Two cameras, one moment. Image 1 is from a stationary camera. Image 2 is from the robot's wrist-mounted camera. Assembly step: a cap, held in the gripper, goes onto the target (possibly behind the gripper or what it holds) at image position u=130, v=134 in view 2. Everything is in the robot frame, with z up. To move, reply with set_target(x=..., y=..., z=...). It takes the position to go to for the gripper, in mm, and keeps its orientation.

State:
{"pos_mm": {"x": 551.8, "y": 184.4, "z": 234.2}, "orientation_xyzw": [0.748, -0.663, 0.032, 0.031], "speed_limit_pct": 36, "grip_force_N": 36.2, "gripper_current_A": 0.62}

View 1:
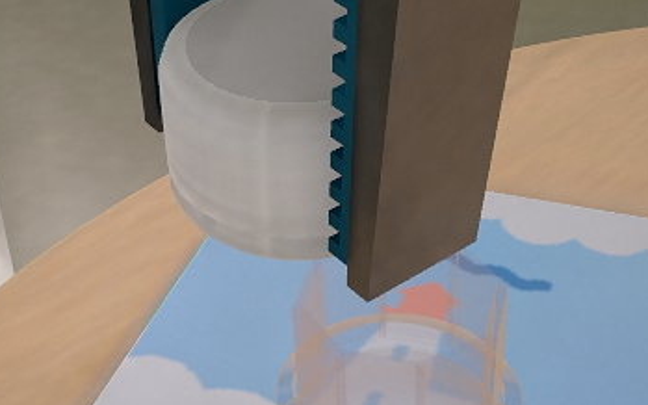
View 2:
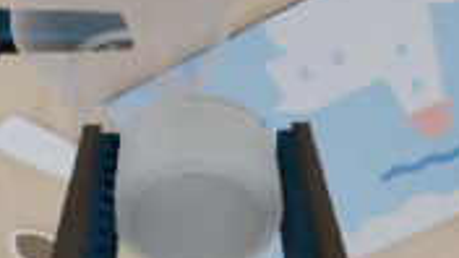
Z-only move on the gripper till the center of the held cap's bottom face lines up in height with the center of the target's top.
set_target(x=551.8, y=184.4, z=221.6)

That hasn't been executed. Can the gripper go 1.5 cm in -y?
set_target(x=551.8, y=169.4, z=234.2)
